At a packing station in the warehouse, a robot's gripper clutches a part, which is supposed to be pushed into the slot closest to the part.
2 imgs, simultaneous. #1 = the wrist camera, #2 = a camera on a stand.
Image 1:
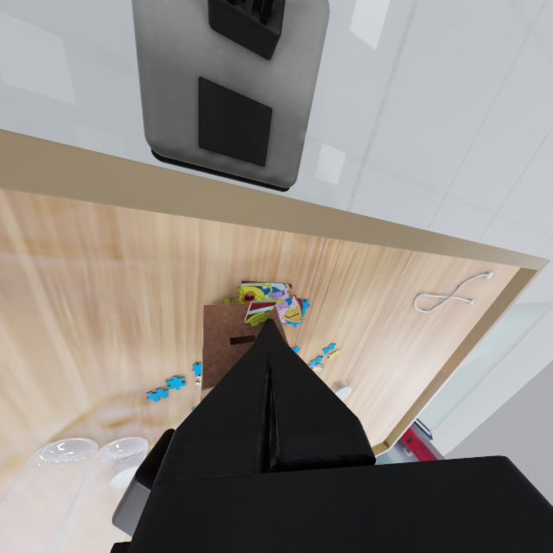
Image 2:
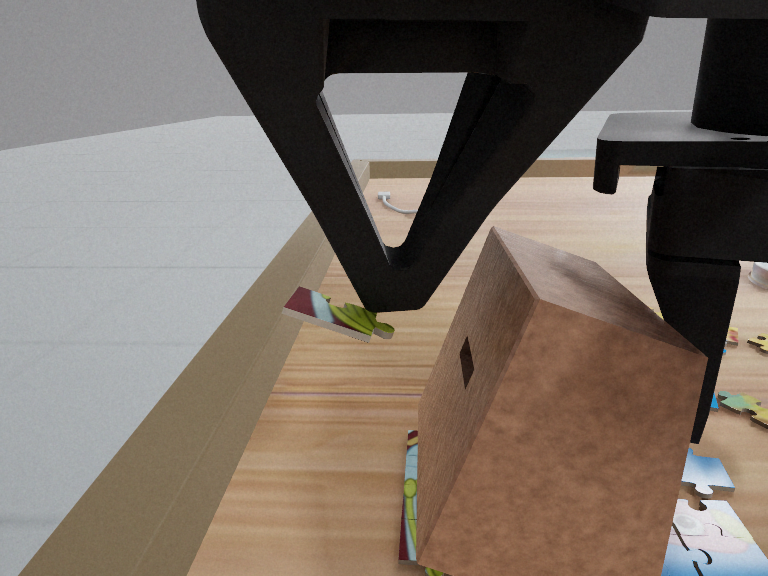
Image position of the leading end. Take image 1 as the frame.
(254, 325)
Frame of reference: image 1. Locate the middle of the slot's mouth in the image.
(243, 339)
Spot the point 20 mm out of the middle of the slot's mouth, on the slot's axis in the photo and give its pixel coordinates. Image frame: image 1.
(248, 325)
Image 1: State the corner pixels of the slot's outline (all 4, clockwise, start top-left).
(229, 338), (254, 335), (256, 341), (230, 345)
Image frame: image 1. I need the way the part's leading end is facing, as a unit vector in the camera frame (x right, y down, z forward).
[-0.31, 0.73, 0.61]
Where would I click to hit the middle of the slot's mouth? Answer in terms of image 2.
(466, 360)
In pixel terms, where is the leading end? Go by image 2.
(393, 333)
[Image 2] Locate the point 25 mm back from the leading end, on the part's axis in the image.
(291, 299)
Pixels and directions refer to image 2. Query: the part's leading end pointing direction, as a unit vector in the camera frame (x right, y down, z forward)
[0.95, 0.32, 0.03]
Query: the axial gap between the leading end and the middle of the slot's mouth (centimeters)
1.71 cm
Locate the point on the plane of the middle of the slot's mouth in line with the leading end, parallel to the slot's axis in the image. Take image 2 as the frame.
(462, 357)
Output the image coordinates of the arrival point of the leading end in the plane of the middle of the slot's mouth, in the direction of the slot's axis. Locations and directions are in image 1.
(249, 337)
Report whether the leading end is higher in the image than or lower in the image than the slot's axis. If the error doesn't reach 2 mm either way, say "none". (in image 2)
none
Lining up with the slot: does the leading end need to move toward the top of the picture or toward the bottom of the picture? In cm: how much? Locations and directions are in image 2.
Down, 0.05 cm
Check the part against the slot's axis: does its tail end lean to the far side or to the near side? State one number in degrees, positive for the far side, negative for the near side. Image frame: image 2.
1
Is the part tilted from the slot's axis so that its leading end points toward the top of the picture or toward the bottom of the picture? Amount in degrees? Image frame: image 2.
0°
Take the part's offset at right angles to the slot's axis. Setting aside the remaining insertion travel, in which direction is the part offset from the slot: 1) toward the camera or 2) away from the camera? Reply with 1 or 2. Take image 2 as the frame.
2
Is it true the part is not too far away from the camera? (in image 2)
No
